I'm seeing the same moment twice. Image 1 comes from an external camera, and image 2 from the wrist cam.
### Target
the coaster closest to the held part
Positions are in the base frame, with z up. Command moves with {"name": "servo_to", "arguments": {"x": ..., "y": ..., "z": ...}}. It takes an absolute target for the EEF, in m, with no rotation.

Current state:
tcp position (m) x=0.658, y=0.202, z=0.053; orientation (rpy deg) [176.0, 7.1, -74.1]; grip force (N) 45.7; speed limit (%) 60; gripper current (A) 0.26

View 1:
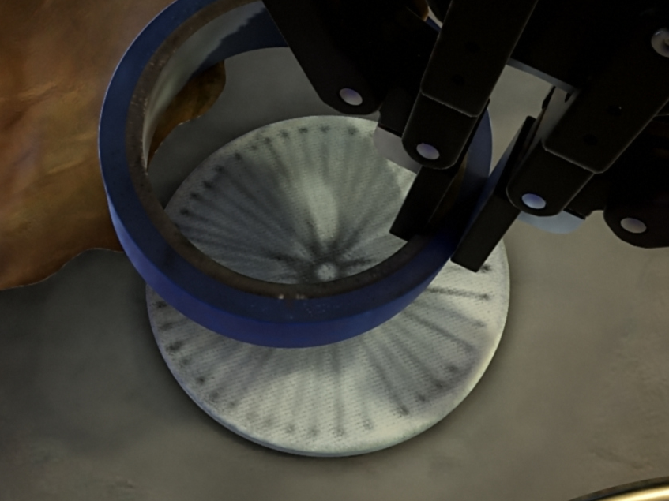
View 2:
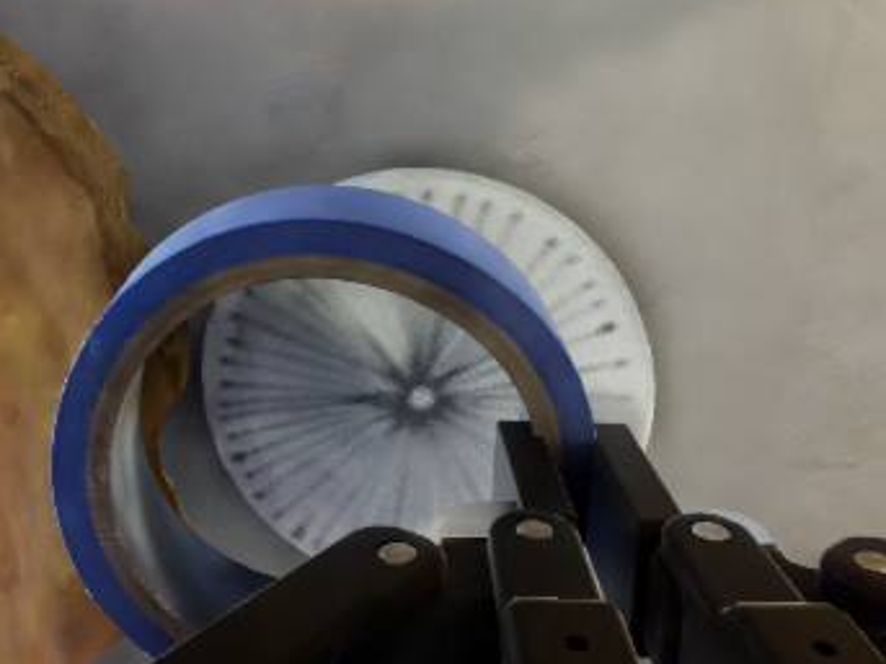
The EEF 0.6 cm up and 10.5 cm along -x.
{"name": "servo_to", "arguments": {"x": 0.553, "y": 0.202, "z": 0.059}}
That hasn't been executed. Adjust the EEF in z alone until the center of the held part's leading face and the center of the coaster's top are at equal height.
{"name": "servo_to", "arguments": {"x": 0.658, "y": 0.202, "z": 0.020}}
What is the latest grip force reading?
45.7 N
